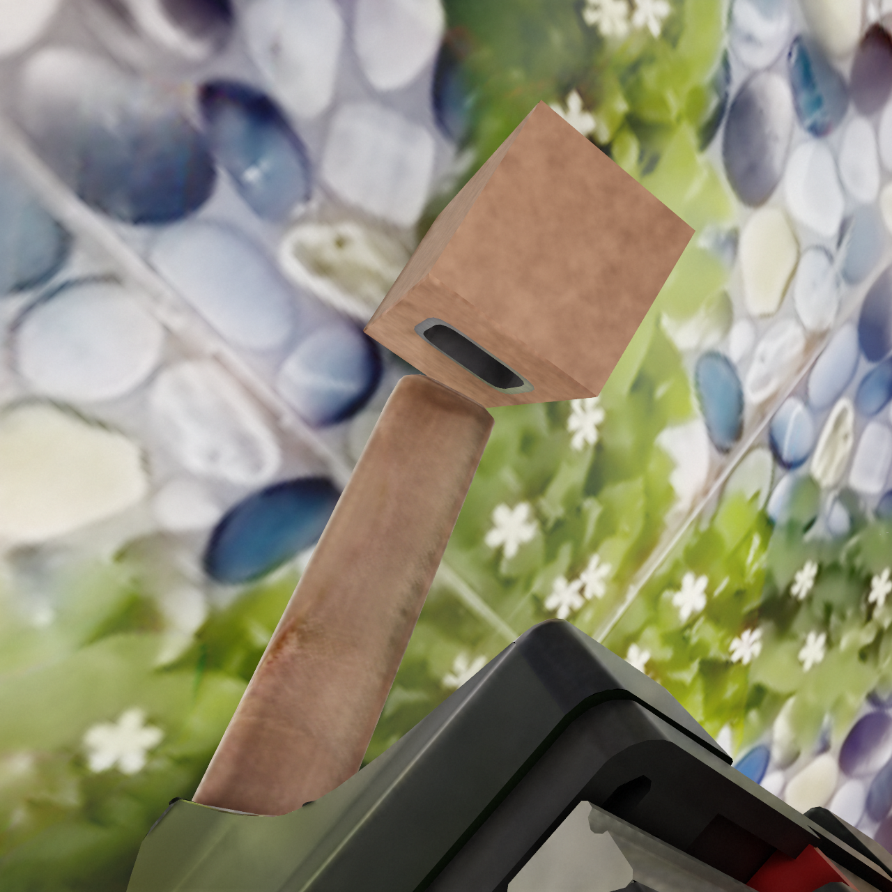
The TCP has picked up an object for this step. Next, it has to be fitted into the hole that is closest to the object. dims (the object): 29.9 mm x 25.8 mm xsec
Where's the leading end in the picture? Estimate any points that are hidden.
[443, 405]
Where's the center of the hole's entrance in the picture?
[472, 358]
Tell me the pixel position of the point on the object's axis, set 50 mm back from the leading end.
[376, 557]
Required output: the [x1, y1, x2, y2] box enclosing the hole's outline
[423, 324, 523, 388]
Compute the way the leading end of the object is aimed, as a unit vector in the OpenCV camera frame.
[0.34, -0.81, 0.47]
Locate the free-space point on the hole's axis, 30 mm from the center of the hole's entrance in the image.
[418, 444]
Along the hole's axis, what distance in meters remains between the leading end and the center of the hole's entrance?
0.016 m
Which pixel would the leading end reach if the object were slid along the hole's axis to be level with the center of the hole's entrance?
[471, 359]
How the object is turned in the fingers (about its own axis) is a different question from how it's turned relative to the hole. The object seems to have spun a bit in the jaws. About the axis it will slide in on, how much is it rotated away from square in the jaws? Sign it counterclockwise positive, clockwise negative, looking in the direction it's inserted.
23°
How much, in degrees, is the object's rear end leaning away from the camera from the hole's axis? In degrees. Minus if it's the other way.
-21
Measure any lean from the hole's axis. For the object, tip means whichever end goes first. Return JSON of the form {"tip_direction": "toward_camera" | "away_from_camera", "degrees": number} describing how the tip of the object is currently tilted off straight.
{"tip_direction": "away_from_camera", "degrees": 21}
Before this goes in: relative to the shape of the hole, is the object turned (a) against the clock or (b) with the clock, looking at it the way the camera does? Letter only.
a
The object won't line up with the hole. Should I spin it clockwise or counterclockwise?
Spin it 8° clockwise.
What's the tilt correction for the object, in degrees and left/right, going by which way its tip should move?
7° right
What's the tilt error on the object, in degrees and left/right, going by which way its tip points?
7° left
